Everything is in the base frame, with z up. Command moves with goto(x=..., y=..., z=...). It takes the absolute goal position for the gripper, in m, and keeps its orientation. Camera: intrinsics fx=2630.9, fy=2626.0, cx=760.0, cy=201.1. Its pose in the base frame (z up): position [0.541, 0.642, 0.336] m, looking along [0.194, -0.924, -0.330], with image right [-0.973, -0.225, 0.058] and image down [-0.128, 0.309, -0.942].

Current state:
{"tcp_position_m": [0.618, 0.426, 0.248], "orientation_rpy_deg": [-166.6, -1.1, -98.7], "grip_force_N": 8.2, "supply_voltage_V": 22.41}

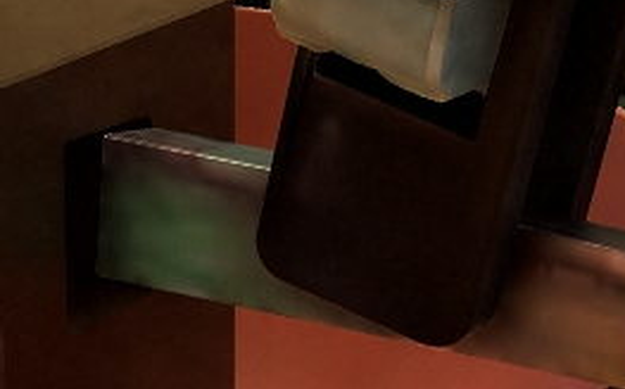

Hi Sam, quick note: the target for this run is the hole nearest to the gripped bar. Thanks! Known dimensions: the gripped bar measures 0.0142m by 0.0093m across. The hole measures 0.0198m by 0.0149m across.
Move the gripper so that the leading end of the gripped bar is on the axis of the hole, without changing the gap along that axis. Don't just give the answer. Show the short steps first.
Now at [0.618, 0.426, 0.248]
Move by [0.000, 0.000, -0.003]
x: 0.618 + 0.000 = 0.618
y: 0.426 + 0.000 = 0.426
z: 0.248 - 0.003 = 0.245
So: goto(x=0.618, y=0.426, z=0.245)
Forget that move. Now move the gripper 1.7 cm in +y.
goto(x=0.618, y=0.443, z=0.248)
